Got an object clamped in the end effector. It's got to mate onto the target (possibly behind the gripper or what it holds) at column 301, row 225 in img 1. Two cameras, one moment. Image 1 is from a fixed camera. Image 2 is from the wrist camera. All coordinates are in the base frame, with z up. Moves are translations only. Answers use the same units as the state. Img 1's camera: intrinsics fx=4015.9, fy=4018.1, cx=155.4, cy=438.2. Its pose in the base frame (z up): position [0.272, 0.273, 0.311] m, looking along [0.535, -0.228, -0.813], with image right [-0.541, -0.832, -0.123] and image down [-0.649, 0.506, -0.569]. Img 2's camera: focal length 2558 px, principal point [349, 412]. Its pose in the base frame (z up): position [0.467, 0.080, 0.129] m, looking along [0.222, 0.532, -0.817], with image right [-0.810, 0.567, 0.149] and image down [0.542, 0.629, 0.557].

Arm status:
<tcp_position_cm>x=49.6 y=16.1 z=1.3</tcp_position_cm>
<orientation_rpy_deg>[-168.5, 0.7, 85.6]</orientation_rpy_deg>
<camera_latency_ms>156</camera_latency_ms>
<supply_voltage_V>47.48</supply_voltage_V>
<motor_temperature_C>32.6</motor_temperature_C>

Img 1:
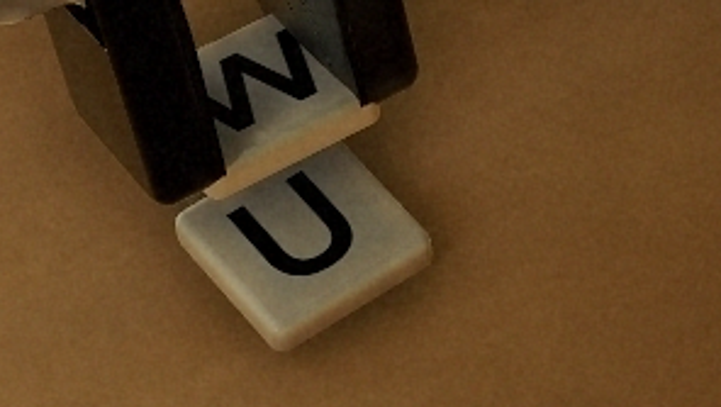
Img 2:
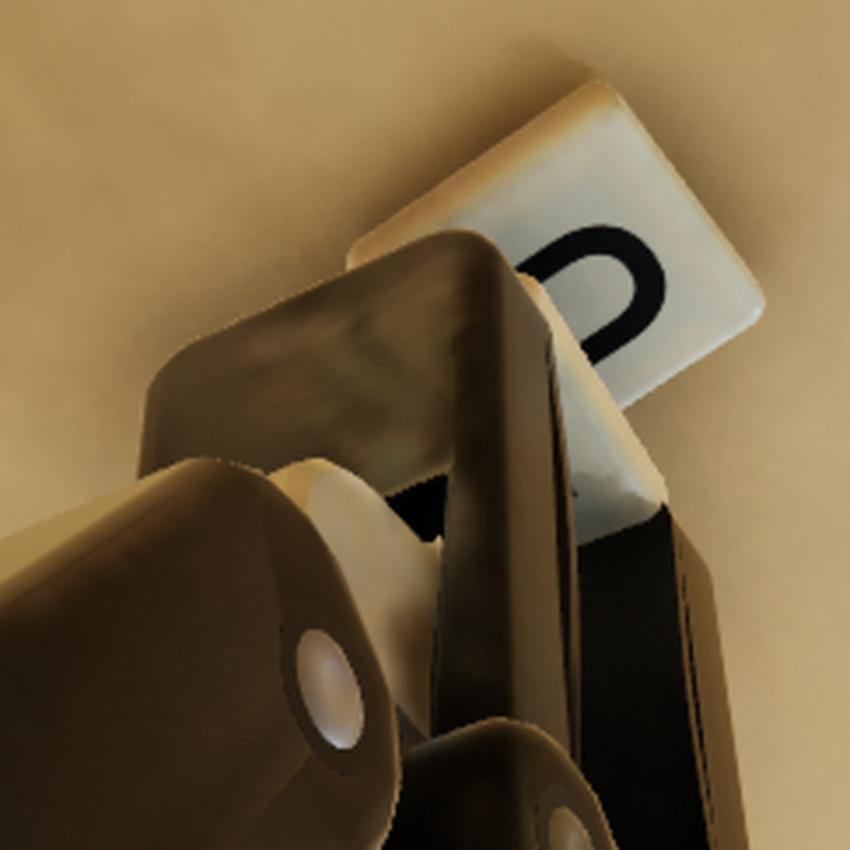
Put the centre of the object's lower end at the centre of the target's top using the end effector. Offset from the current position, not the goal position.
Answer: x=-0.8 y=0.2 z=-0.7
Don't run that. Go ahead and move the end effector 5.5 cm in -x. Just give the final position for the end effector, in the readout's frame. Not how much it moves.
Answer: x=44.1 y=16.1 z=1.3
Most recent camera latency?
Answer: 156 ms
